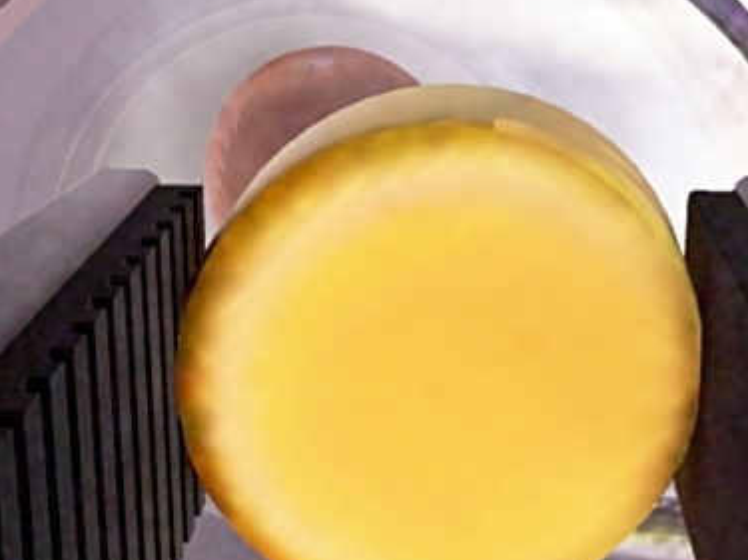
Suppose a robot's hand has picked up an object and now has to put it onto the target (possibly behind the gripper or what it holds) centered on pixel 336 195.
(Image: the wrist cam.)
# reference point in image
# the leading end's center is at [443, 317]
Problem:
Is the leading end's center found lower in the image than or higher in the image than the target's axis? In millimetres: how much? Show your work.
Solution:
Leading end at [443, 317], target at [336, 195]
Gap along the axis ≈ 46.2 mm
Pushed straight on, it lands at [373, 164]
Its miss has a component of 29.6 px toward the top of the picture
Scale that way ≈ 10.64 px/mm
Offset = 29.6 / 10.64 = 2.8 mm
So: higher, 2.8 mm

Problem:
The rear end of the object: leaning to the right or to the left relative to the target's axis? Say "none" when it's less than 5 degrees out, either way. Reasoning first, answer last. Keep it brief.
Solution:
Leading end at [443, 317]
10 mm back along its center line: [442, 367]
If it were straight, that would be at [466, 366]
The difference has a component of 23.6 px to the left
At about 16.16 px/mm, that's 23.6 / 16.16 = 1.5 mm
Its rear end leans asin(1.5 / 10) = 9° that way, so its leading end points to the right
So: left

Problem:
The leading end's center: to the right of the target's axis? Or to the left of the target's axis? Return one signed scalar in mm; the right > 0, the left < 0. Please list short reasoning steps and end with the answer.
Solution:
Leading end at [443, 317], target at [336, 195]
Gap along the axis ≈ 46.2 mm
Pushed straight on, it lands at [373, 164]
Its miss has a component of 37.3 px to the right
Scale that way ≈ 10.84 px/mm
Offset = 37.3 / 10.84 = 3.4 mm
So: +3.4

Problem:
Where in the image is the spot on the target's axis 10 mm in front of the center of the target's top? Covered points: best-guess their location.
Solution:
[345, 223]

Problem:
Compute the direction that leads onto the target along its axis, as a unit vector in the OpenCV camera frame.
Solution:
[-0.13, -0.34, 0.93]

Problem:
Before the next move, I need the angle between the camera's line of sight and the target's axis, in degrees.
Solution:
14 degrees

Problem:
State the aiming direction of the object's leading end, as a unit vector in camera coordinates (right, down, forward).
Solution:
[0.01, -0.34, 0.94]
